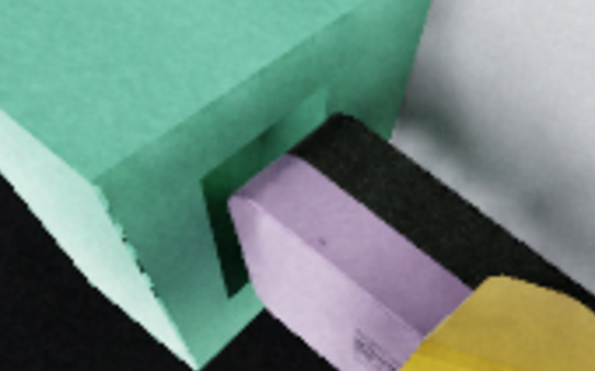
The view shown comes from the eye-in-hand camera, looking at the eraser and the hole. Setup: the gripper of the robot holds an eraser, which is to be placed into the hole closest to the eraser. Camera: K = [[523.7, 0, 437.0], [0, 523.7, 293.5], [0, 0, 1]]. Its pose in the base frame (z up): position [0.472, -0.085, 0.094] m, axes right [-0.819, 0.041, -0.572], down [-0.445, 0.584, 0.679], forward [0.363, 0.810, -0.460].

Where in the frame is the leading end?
[284, 209]

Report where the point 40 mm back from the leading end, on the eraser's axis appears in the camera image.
[425, 320]

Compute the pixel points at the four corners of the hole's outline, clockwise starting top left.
[199, 178], [328, 82], [312, 224], [228, 300]

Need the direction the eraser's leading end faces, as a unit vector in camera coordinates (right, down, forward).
[-0.78, -0.61, 0.14]

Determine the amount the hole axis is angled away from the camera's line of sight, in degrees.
68.8°

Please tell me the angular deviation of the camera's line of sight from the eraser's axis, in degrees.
63.7°

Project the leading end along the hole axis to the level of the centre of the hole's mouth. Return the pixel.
[276, 202]

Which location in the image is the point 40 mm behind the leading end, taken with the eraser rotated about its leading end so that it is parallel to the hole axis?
[424, 323]

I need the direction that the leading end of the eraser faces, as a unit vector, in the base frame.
[0.96, -0.27, -0.03]

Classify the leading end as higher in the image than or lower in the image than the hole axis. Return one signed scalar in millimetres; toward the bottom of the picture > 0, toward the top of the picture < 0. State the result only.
-1.6

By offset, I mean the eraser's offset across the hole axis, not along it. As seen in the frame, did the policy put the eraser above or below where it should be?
Above

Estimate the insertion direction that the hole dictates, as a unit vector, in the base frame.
[0.93, -0.37, 0.00]

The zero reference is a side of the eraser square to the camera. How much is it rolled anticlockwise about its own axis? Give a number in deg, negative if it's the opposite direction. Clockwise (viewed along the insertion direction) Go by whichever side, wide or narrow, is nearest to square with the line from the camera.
-23.7

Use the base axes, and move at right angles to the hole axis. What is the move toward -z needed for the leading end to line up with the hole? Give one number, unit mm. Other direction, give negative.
-1.5

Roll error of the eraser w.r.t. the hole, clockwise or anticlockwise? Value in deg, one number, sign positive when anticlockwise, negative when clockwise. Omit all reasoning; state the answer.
0.7

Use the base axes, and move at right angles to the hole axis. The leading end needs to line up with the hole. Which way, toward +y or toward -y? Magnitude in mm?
+y, 0.6 mm

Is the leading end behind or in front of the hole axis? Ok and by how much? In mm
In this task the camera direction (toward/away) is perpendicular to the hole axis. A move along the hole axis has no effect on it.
0.0 mm

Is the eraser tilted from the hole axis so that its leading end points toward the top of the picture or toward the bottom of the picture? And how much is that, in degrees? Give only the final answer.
Down, 0.7°

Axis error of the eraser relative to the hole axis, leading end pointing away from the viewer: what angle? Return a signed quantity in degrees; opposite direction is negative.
6.2

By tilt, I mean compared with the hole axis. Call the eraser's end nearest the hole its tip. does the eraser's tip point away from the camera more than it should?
yes

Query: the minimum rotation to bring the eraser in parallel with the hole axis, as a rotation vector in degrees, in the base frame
[-1, -2, -6]
